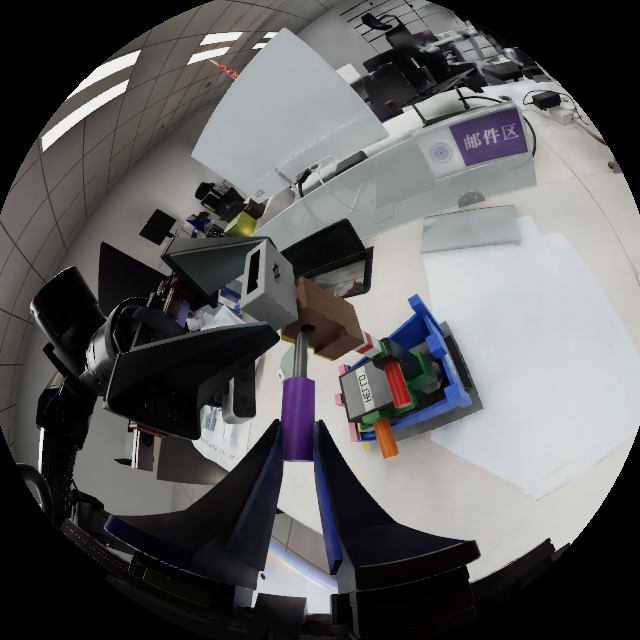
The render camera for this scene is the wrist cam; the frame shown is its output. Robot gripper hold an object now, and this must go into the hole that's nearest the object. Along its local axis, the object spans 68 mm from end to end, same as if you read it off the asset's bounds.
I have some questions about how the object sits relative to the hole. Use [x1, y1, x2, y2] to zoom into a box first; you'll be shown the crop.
[250, 300, 350, 400]
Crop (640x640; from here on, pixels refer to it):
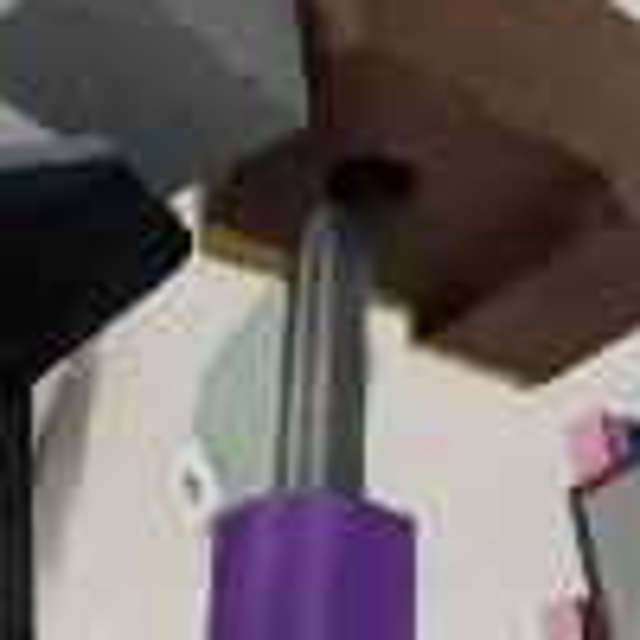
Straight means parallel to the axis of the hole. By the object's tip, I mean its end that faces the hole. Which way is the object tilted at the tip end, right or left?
Right
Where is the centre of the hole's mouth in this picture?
[366, 185]
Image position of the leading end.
[331, 213]
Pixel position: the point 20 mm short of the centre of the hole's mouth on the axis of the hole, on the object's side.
[396, 382]
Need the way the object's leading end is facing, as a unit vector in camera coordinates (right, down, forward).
[-0.01, -0.78, 0.63]
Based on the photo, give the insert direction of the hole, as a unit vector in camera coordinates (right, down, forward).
[-0.15, -0.77, 0.62]
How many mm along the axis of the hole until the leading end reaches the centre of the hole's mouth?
2.6 mm
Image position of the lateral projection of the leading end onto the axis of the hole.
[370, 210]
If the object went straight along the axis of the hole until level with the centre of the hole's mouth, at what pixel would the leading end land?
[328, 188]
